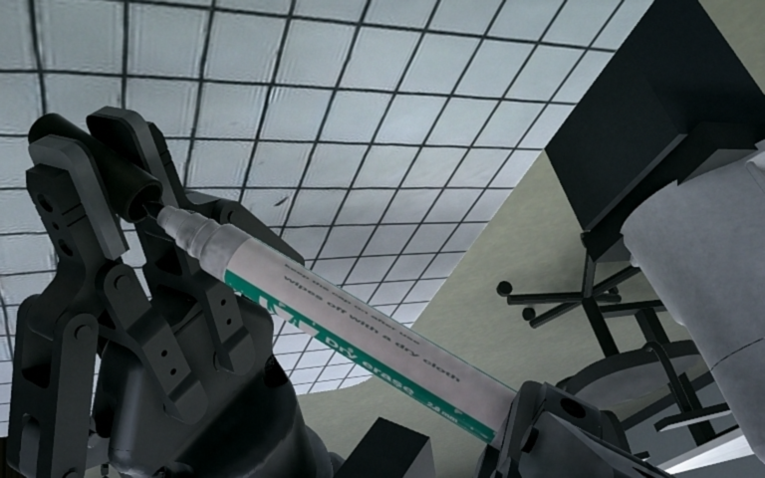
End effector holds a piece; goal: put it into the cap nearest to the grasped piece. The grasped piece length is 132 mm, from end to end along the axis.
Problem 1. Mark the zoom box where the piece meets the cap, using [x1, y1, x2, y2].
[80, 140, 210, 270]
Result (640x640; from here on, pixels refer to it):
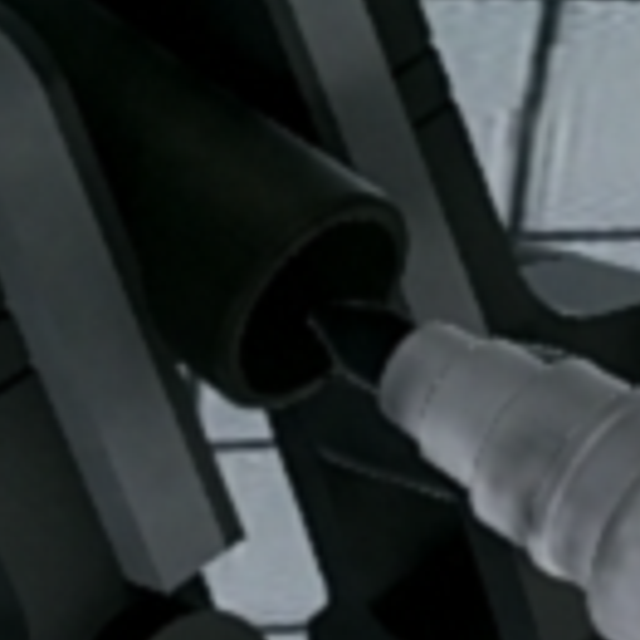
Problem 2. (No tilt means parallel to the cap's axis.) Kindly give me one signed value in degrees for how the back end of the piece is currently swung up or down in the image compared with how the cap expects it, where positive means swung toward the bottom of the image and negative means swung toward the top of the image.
-4°
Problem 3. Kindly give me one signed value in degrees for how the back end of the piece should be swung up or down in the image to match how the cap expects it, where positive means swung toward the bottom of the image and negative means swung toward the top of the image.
+4°
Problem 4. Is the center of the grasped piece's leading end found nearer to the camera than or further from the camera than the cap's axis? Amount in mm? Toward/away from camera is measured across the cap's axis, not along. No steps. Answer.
Nearer, 1.6 mm
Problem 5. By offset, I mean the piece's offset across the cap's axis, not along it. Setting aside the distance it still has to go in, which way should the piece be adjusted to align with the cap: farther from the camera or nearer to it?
Farther
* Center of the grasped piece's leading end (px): (316, 309)
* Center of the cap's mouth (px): (319, 307)
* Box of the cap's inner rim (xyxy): [239, 219, 396, 394]
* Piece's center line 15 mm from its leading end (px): (505, 423)
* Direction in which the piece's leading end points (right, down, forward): [-0.85, -0.48, 0.22]
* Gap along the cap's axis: 0.8 mm
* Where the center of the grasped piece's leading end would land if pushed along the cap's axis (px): (306, 302)
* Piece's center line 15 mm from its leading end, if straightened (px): (496, 440)
